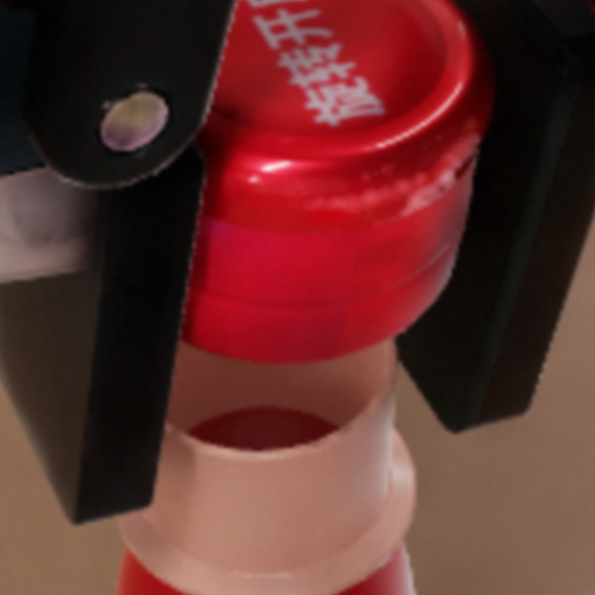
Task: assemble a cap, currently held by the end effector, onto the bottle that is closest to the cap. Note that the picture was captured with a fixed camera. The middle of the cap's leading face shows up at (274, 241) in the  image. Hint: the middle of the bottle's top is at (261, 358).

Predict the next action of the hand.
Swing the cap's top 6 deg left, pivoting on its leading end. Shift the cap 1 mm left and 4 mm away from the camera. Then push it straight on.
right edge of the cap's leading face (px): (453, 247)
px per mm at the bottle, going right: 11.4
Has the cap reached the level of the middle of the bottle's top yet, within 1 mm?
no
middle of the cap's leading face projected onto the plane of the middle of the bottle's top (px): (272, 391)
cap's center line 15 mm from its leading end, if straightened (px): (276, 91)
